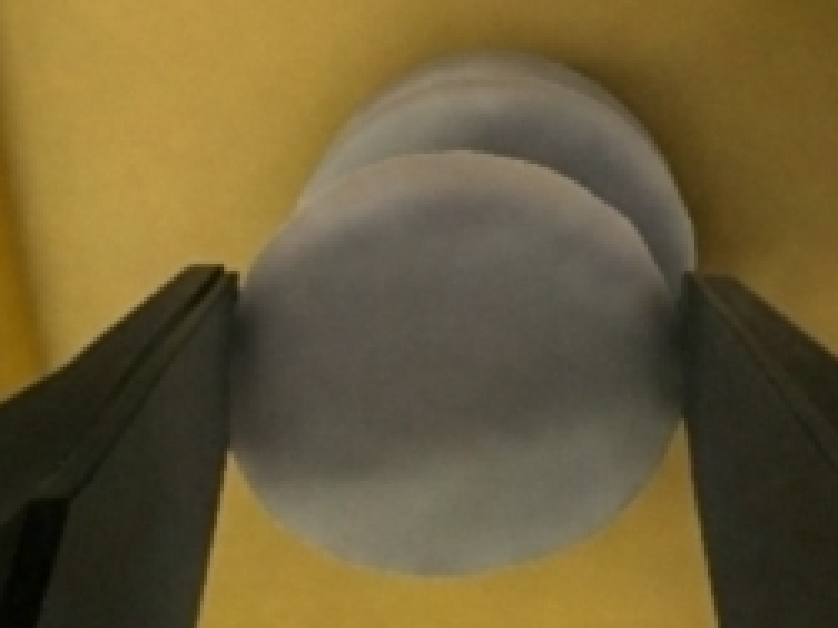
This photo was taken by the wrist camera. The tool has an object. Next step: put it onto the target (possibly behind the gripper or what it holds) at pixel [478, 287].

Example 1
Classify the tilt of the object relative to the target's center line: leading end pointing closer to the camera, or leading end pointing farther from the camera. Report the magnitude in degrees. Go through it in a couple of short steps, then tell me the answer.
Leading end at (452, 359)
10 mm back along its center line: (455, 415)
If it were straight, that would be at (436, 404)
The difference has a component of 5.2 px farther from the camera
At about 8.1 px/mm, that's 5.2 / 8.1 = 0.6 mm
Its rear end leans asin(0.6 / 10) = 3° that way, so its leading end points closer to the camera
So: Closer, 3°
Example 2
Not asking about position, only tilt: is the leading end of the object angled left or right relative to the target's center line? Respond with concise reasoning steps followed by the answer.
Leading end at (452, 359)
10 mm back along its center line: (455, 415)
If it were straight, that would be at (436, 404)
The difference has a component of 21.7 px right
At about 9.21 px/mm, that's 21.7 / 9.21 = 2.4 mm
Its rear end leans asin(2.4 / 10) = 14° that way, so its leading end points left
So: Left
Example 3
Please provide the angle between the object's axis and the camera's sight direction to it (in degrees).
36°
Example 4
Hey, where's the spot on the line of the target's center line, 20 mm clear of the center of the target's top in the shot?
(451, 362)
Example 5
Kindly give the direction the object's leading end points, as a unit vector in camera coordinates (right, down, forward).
[-0.06, -0.37, 0.93]
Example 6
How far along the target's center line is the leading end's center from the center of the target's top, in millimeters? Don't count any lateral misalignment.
20.0 mm
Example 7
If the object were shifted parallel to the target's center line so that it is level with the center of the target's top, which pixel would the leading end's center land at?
(478, 285)
